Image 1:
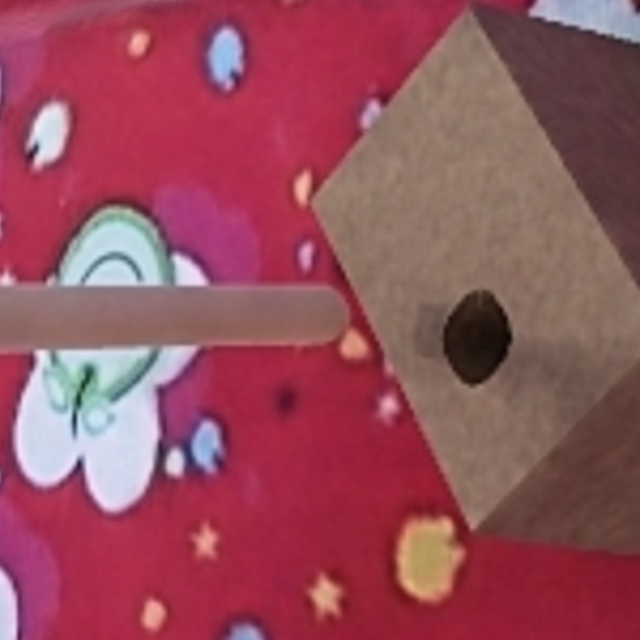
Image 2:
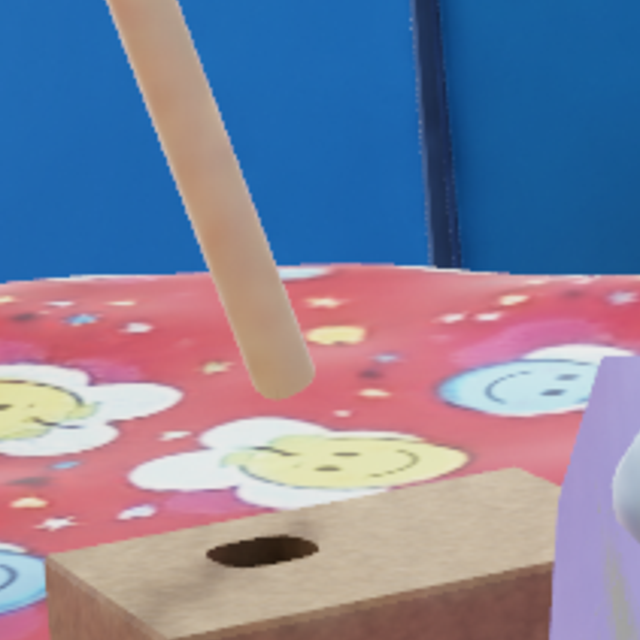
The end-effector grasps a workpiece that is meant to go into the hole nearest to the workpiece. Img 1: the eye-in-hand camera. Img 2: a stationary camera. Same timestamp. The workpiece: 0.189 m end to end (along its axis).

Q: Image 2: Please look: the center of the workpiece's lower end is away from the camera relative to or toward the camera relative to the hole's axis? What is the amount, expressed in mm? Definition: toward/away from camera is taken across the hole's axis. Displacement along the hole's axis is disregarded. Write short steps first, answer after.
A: Image 2: leading end at (286, 384), hole at (262, 551)
Image 1: leading end at (328, 313), hole at (476, 337)
Let g be the gap along the axis, d the offset away from image 2's camera, and s the offset to the right in image 2
s ≈ 2.9 mm
In image 2 it looks 12.7 mm out along the axis: 0.97 g + 0.26 d = 12.7
In image 1 it looks 0.2 mm across the axis (down is positive): 0.44 d - 0.9 s = 0.2
Solving: g = 11.4 mm, d = 6.4 mm
So: away, 6.4 mm
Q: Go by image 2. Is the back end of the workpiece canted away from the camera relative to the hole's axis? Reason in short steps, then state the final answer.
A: If it were straight, the workpiece would be seen about 78° from end-on
It's seen about 61° from end-on
Its back end leans 78 - 61 = 17° toward the camera, so its leading end points away from the camera
So: no
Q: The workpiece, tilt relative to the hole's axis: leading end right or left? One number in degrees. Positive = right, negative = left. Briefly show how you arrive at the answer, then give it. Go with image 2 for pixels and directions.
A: Leading end at (286, 384)
30 mm back along its center line: (161, 54)
If it were straight, that would be at (257, 4)
The difference has a component of 97.7 px left
At about 13.29 px/mm, that's 97.7 / 13.29 = 7.4 mm
Its back end leans asin(7.4 / 30) = 14° that way, so its leading end points right
So: 14
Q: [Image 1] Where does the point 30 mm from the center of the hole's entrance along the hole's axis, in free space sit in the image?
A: (209, 291)
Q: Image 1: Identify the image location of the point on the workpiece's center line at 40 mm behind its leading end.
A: (75, 317)
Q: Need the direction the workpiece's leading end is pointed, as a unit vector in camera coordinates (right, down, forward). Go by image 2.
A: [0.28, 0.87, 0.41]
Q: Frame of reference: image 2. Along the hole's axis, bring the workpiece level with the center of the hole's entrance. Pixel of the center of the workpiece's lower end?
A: (298, 527)
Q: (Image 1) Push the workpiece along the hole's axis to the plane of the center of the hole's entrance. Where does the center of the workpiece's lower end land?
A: (425, 330)
